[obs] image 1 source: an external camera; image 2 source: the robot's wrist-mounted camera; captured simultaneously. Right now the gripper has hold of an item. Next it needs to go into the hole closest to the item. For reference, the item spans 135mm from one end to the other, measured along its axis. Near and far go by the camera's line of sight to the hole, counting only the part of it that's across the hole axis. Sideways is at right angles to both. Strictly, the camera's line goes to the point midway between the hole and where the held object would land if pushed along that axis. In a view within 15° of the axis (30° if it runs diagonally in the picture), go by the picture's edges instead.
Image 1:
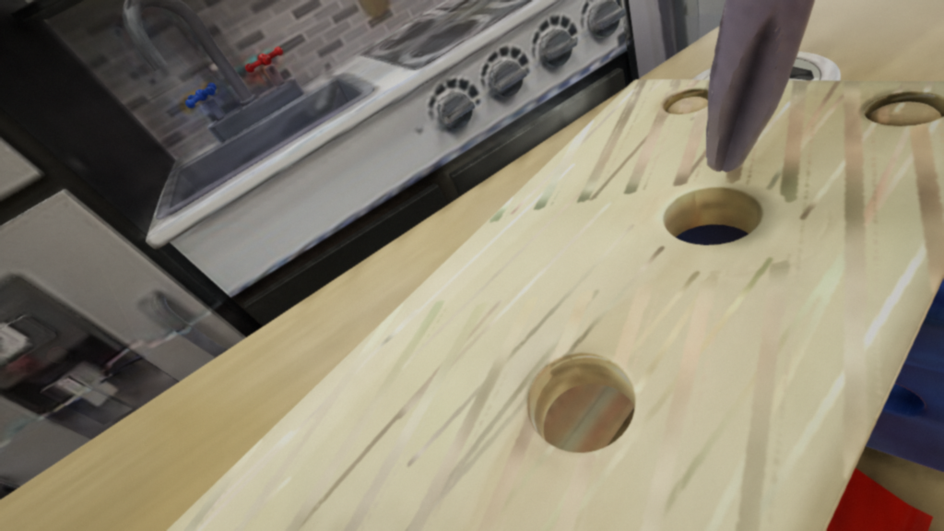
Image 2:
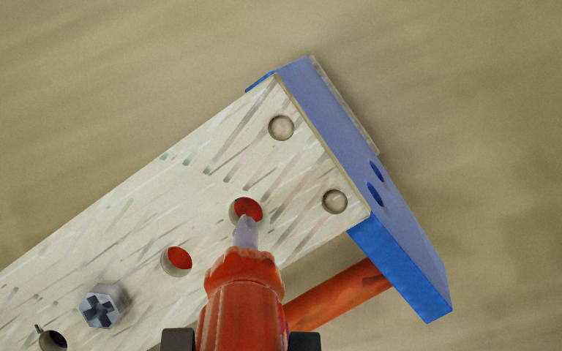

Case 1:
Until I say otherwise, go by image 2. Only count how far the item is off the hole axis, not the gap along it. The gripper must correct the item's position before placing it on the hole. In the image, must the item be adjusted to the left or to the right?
To the left
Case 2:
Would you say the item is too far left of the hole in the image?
No
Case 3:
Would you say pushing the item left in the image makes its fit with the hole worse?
No
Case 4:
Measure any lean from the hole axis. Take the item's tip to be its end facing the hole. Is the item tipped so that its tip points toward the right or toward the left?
Its tip points toward the left.
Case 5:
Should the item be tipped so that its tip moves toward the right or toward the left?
Its tip should move toward the right.
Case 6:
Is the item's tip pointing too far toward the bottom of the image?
No
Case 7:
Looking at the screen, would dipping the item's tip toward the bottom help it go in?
Yes
